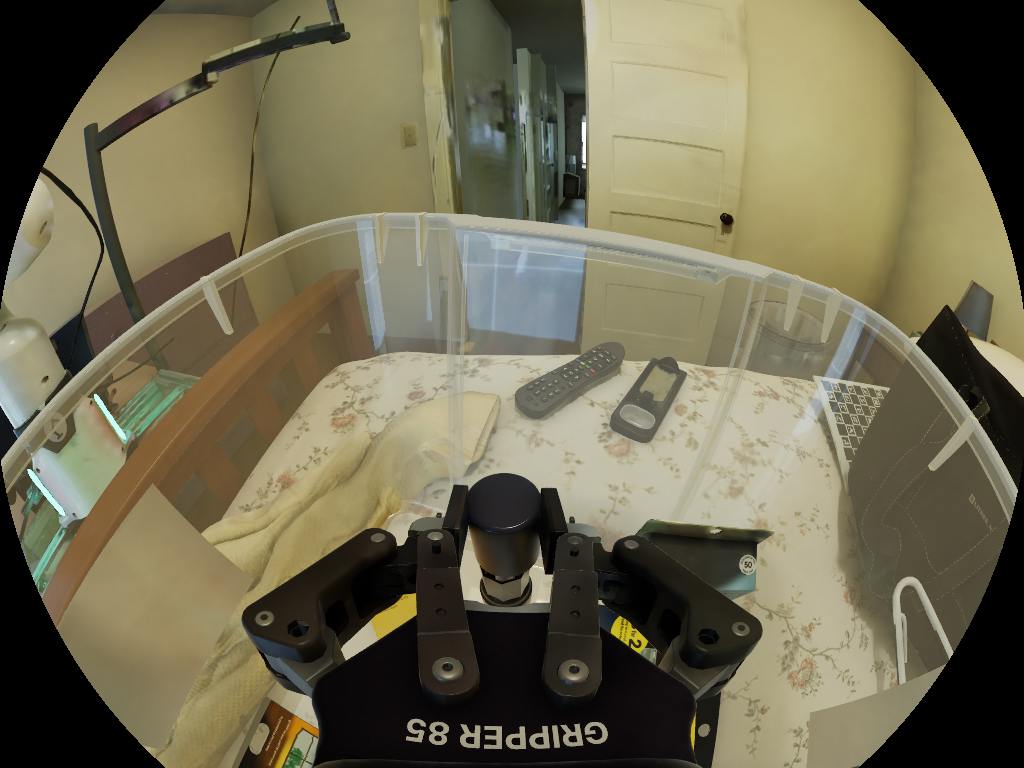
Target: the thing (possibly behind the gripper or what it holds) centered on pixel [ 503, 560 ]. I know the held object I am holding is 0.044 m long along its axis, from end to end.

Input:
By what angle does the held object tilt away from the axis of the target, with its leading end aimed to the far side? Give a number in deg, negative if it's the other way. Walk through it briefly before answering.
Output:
Leading end at (507, 548)
30 mm back along its center line: (504, 517)
If it were straight, that would be at (505, 520)
The difference has a component of 3.6 px to the far side
At about 1.84 px/mm, that's 3.6 / 1.84 = 2.0 mm
Its top leans asin(2.0 / 30) = 4° that way, so its leading end points to the near side
=> -4
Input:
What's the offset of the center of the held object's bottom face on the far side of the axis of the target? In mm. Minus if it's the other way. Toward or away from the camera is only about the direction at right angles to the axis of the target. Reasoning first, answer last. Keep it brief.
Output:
Leading end at (507, 548), target at (503, 560)
Gap along the axis ≈ 12.7 mm
Pushed straight on, it lands at (507, 557)
Its miss has a component of 2.7 px to the far side
Scale that way ≈ 1.59 px/mm
Offset = 2.7 / 1.59 = 1.7 mm
=> +1.7
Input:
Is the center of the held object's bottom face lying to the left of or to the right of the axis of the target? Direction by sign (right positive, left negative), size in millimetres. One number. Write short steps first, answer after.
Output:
Leading end at (507, 548), target at (503, 560)
Gap along the axis ≈ 12.7 mm
Pushed straight on, it lands at (507, 557)
Its miss has a component of 4.2 px right
Scale that way ≈ 1.81 px/mm
Offset = 4.2 / 1.81 = 2.3 mm
=> +2.3
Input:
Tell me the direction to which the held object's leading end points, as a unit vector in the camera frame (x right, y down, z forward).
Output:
[0.03, 0.82, 0.56]
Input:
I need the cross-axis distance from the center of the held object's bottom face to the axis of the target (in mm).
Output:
2.9 mm
